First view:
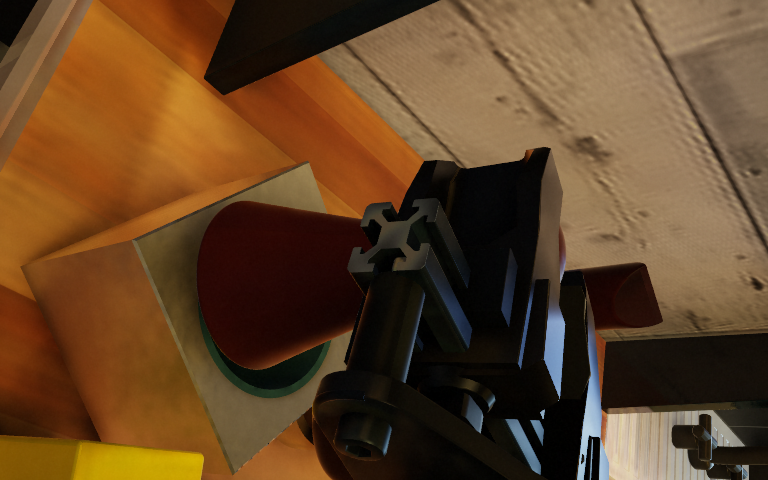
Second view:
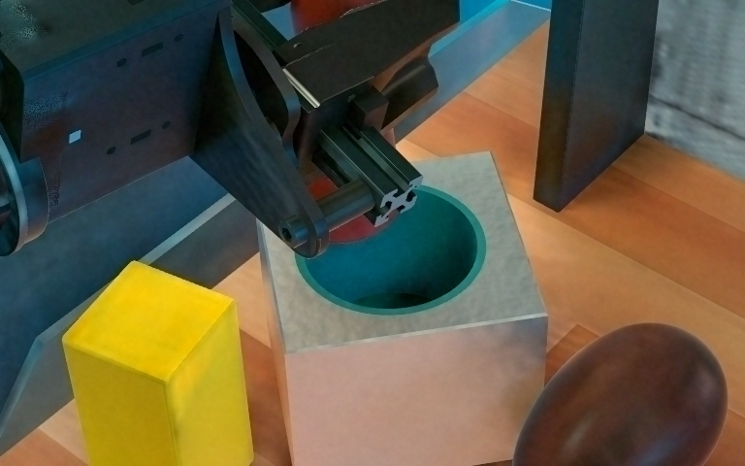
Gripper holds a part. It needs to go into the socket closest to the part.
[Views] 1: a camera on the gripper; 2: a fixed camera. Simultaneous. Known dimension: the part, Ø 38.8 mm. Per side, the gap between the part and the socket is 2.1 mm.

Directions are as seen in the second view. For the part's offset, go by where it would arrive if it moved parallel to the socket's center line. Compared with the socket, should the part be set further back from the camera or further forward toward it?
Further forward

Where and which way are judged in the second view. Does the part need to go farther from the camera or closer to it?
Closer to the camera, by 8.8 mm.

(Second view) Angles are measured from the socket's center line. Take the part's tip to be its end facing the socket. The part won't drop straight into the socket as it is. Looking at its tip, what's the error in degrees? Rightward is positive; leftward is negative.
-11.1°

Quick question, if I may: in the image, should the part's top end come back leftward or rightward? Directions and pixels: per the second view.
It should come back 11.1° leftward.

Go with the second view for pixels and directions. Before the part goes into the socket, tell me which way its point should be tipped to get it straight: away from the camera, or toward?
Toward

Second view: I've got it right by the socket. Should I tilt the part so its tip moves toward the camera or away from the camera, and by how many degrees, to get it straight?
Tip toward the camera, 2.8°

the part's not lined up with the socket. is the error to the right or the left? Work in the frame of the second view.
to the left

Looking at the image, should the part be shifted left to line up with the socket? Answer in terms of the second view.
No
